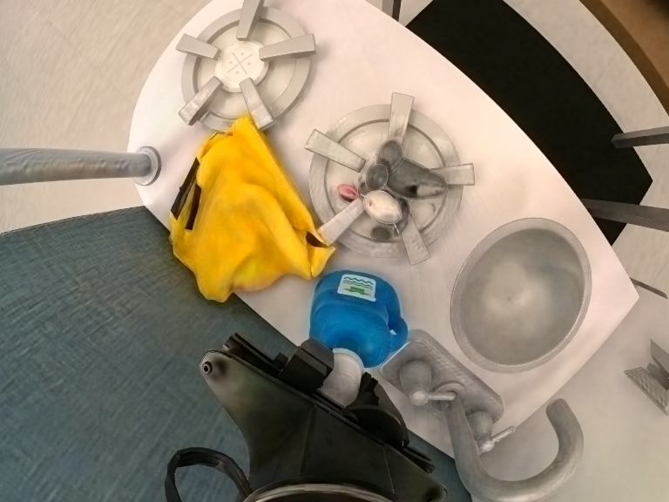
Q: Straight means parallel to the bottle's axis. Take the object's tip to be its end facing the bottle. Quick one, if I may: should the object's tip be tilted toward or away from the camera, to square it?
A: Toward
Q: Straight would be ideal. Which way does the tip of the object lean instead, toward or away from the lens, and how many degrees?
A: Away from the lens, 9°
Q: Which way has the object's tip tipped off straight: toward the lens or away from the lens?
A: Away from the lens, by 9°.
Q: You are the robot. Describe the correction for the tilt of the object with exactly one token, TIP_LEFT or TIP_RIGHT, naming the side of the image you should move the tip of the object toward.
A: TIP_RIGHT
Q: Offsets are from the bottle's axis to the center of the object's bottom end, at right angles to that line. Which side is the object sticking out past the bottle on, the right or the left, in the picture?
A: left
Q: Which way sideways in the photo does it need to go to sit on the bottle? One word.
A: right
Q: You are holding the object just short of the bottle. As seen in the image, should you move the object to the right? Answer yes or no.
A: Yes
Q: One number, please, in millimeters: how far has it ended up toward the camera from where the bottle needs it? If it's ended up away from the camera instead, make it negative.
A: +3.1 mm
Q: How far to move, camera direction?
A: 3.1 mm away from the camera.
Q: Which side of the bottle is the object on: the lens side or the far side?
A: the lens side
